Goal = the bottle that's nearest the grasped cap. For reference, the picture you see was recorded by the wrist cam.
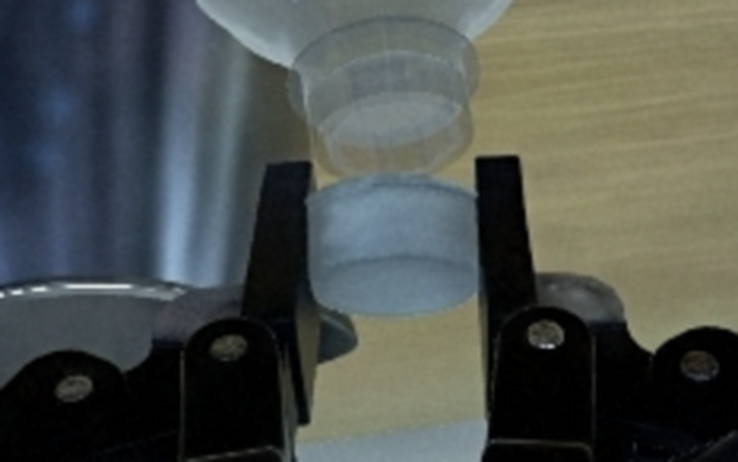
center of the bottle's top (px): [393, 142]
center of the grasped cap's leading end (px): [393, 214]
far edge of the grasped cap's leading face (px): [400, 251]
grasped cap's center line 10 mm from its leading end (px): [394, 276]
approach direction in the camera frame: [-0.16, -0.87, 0.47]
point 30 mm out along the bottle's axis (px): [421, 315]
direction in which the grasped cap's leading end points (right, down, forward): [-0.05, -0.92, 0.38]
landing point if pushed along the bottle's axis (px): [383, 151]
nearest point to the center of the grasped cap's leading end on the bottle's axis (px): [403, 205]
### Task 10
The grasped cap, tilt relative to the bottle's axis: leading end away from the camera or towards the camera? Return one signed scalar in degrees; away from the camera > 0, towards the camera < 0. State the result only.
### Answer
-6
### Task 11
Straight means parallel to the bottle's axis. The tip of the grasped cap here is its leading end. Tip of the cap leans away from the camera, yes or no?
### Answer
No
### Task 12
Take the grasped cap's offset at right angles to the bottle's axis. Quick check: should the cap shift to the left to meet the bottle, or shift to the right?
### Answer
It should shift to the right.
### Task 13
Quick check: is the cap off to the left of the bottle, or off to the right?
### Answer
It's off to the left.
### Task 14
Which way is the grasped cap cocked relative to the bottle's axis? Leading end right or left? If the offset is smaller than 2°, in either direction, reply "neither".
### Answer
right
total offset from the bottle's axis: 3 mm
